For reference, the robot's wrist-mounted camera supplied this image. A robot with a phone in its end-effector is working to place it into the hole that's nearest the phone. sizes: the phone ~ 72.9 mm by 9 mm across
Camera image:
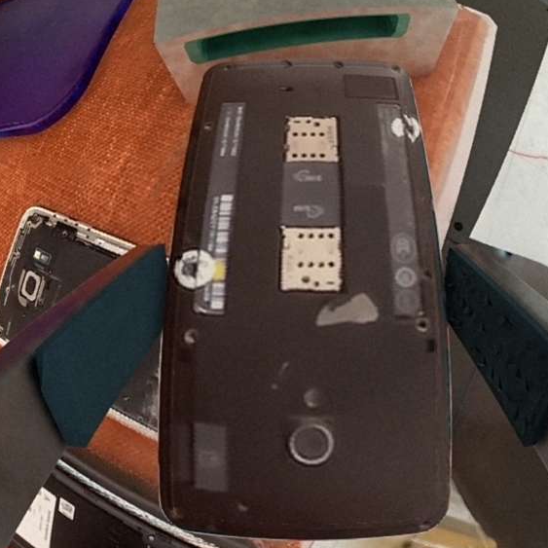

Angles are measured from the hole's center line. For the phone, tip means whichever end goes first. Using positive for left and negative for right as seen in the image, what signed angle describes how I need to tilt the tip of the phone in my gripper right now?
8°
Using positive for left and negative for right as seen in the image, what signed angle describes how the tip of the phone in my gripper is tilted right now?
-8°
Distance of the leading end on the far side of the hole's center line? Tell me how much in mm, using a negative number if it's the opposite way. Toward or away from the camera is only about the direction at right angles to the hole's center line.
1.8
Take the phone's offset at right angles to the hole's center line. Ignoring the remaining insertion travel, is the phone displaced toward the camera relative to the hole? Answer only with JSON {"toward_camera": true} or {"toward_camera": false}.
{"toward_camera": false}
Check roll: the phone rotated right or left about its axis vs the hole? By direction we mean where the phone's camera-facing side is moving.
Right
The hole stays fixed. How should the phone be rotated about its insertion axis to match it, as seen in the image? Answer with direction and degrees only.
counterclockwise 2 degrees
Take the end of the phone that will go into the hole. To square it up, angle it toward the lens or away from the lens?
Toward the lens
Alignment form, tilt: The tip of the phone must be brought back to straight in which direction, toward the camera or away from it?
The tip must be brought back 10° toward the camera.
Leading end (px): (305, 66)
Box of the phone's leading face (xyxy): [215, 56, 394, 77]
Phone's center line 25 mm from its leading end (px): (305, 115)
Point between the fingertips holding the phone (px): (304, 279)
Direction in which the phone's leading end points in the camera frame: [0.00, -0.96, 0.29]
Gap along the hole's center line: 15.9 mm
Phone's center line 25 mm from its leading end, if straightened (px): (317, 122)
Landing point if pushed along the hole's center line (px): (299, 36)
